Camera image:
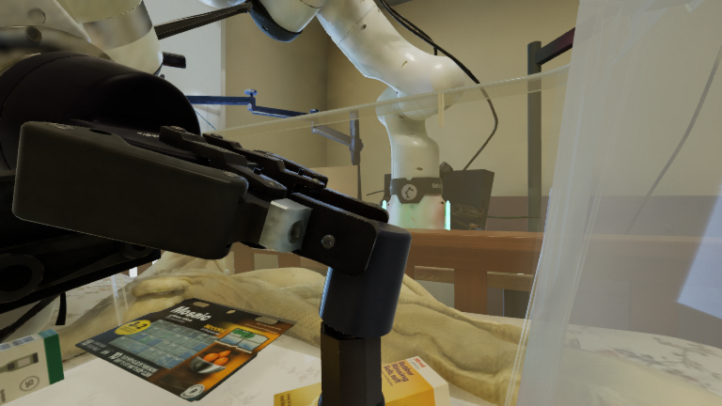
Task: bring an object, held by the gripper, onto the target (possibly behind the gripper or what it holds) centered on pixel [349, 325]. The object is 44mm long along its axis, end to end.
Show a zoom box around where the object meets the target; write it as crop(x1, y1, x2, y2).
crop(260, 230, 400, 370)
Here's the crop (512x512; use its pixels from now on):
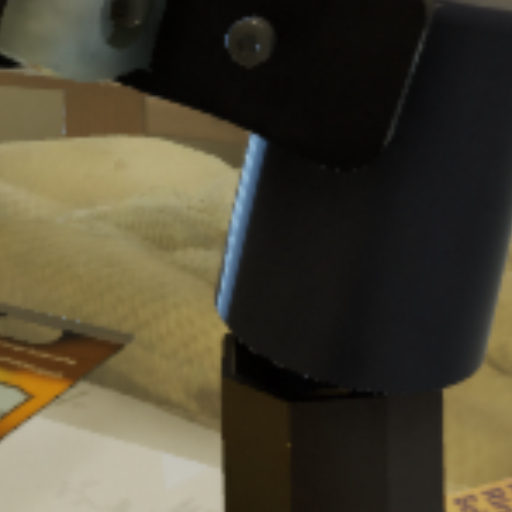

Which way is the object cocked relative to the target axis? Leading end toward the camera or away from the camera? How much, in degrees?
3° away

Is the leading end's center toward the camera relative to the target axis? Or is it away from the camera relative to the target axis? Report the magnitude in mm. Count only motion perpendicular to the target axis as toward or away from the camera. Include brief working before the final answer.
Leading end at (350,316), target at (328,346)
Gap along the axis ≈ 4.2 mm
Pushed straight on, it lands at (350,349)
Its miss has a component of 3.7 px toward the camera
Scale that way ≈ 3.54 px/mm
Offset = 3.7 / 3.54 = 1.0 mm
Final answer: 1.0 mm toward

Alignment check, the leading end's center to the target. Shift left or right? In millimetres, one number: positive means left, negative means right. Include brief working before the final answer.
Leading end at (350,316), target at (328,346)
Gap along the axis ≈ 4.2 mm
Pushed straight on, it lands at (350,349)
Its miss has a component of 22.2 px right
Scale that way ≈ 7.96 px/mm
Offset = 22.2 / 7.96 = 2.8 mm
Final answer: +2.8

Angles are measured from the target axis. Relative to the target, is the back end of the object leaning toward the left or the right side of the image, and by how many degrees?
Toward the right side, 13 degrees

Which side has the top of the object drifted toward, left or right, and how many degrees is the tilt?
Right, 13°
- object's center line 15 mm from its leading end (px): (375,202)
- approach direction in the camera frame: [0.02, 1.00, 0.03]
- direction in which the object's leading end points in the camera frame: [-0.21, 0.98, 0.06]
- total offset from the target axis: 3.0 mm
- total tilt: 13°
